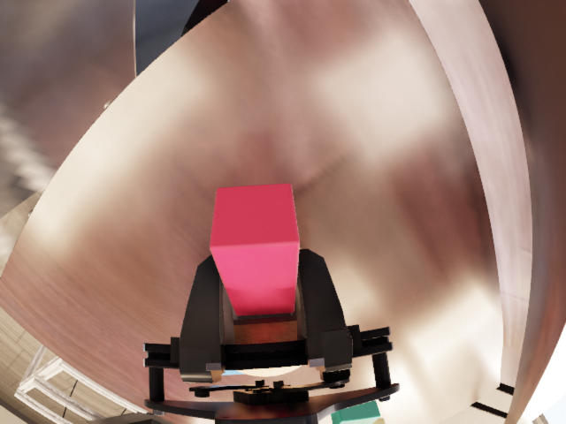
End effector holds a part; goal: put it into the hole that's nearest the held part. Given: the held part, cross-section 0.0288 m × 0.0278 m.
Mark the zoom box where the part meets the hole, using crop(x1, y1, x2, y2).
crop(140, 180, 330, 370)
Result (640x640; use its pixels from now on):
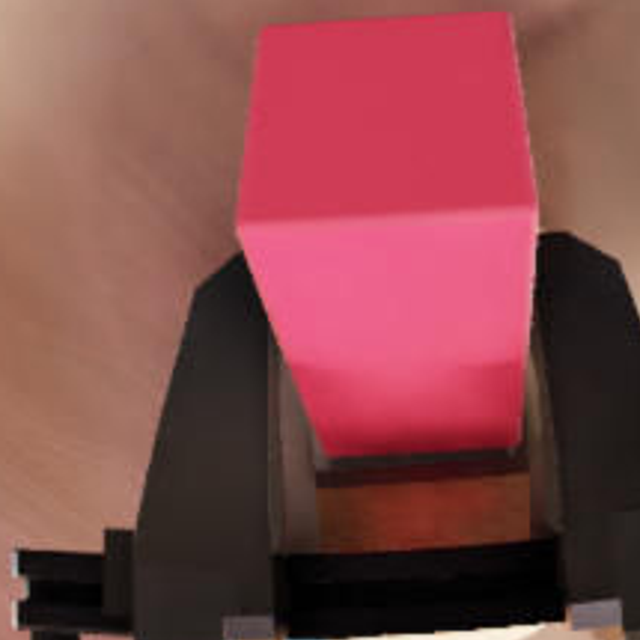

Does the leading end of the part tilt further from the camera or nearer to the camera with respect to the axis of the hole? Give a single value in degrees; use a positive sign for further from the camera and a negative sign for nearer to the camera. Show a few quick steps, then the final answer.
If it were straight, the part would be seen about 31° from end-on
It's seen about 26° from end-on
Its tail end leans 31 - 26 = 5° nearer to the camera, so its leading end points further from the camera
So: 5

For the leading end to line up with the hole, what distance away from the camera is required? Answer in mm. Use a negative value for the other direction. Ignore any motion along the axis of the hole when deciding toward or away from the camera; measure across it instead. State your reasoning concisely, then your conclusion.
Leading end at (418, 372), hole at (406, 380)
Gap along the axis ≈ 2.9 mm
Pushed straight in, it lands at (419, 381)
Its miss has a component of 3.0 px nearer to the camera
Scale that way ≈ 5.49 px/mm
Offset = 3.0 / 5.49 = 0.5 mm
So: 0.5

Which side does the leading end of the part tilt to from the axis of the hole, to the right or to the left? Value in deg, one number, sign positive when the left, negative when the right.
1

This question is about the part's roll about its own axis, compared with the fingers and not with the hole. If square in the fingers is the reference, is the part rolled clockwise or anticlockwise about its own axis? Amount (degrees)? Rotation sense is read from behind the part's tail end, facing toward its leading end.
0°
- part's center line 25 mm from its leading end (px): (406, 288)
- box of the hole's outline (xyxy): [310, 296, 514, 471]
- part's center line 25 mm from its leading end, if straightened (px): (401, 275)
